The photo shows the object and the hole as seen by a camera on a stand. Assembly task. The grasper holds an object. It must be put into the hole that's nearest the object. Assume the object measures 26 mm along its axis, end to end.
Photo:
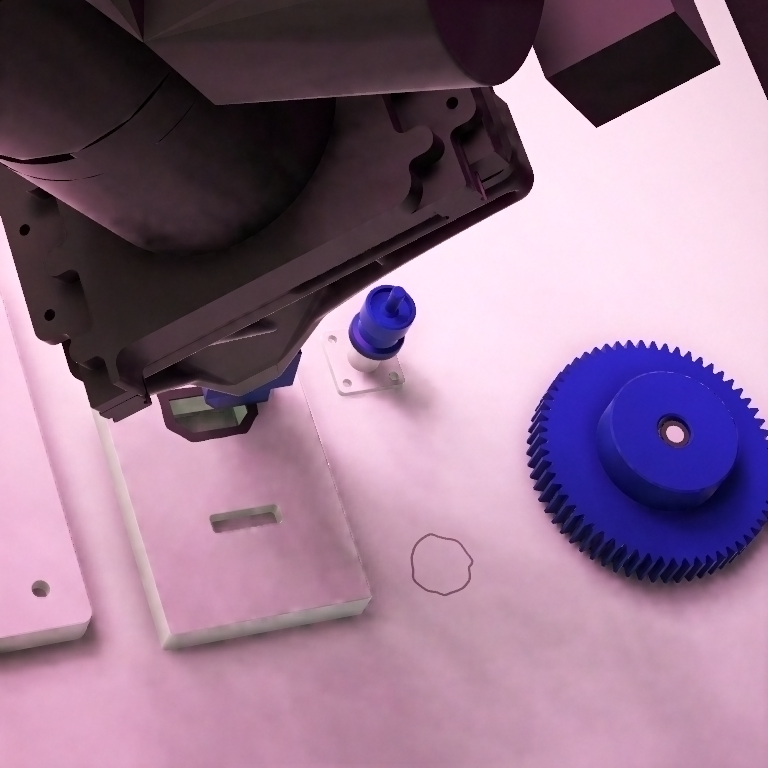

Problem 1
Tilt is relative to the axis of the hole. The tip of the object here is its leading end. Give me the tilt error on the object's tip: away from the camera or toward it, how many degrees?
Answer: Away from the camera, 4°
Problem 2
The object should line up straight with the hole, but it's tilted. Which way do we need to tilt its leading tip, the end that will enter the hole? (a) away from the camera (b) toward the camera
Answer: b
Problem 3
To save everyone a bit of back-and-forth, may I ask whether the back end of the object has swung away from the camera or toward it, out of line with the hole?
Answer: Toward
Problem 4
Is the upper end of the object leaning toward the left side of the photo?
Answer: Yes
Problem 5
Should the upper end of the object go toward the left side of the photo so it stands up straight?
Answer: No
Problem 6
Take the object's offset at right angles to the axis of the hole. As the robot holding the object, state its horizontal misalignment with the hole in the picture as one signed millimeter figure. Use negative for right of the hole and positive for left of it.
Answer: -3.8 mm
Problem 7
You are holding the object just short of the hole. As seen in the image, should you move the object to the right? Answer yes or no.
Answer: No
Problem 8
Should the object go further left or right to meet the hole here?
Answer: left
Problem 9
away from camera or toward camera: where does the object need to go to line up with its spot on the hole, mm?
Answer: toward camera, 7.0 mm
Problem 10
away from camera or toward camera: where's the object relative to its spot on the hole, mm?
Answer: away from camera, 7.0 mm
